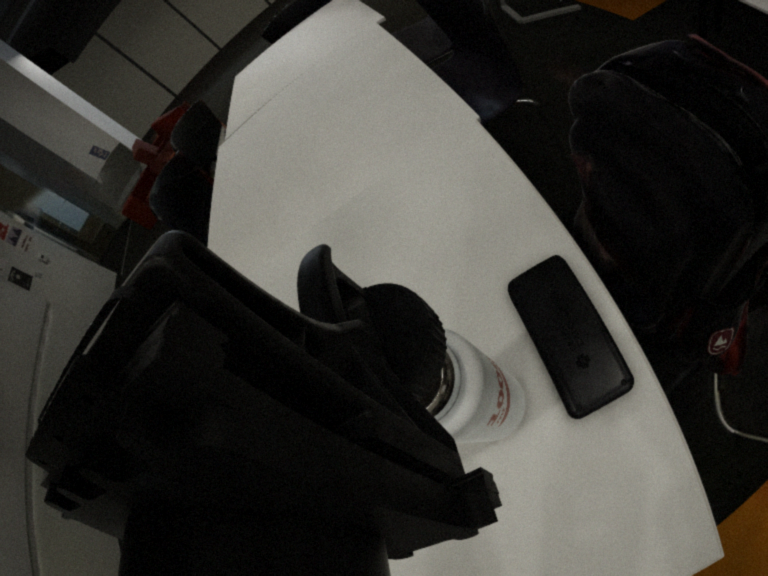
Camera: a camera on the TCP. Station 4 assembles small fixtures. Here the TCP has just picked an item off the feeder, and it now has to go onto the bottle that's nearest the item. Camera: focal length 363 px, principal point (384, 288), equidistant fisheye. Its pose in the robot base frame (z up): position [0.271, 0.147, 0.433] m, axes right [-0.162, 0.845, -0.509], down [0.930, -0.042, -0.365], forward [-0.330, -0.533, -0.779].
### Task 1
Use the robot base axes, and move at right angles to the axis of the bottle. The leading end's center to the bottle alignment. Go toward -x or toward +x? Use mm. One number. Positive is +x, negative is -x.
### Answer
7.2
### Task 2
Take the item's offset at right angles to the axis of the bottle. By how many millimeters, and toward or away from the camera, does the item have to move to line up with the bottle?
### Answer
9.6 mm away from the camera.
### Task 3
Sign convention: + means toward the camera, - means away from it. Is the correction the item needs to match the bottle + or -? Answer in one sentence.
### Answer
The correction is -.
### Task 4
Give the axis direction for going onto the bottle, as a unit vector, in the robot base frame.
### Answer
[0.00, 0.00, -1.00]
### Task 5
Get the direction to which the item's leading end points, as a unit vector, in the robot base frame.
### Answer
[0.08, 0.03, -1.00]
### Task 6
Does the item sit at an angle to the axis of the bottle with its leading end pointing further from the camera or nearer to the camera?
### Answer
nearer
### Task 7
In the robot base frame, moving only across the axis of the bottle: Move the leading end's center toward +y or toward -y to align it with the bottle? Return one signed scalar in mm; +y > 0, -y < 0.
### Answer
-11.8
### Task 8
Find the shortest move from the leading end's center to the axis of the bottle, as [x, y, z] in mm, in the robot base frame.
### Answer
[7.2, -11.8, 0.0]
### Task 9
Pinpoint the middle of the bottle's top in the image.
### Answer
(403, 376)
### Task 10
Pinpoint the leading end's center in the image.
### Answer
(391, 353)
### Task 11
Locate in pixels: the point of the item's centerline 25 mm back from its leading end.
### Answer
(366, 339)
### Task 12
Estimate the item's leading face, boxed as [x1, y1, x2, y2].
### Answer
[342, 298, 447, 413]
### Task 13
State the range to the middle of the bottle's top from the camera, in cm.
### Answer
24.3 cm
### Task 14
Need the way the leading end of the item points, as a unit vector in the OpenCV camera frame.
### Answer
[0.52, 0.43, 0.74]
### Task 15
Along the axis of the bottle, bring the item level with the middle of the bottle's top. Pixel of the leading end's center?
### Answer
(420, 366)
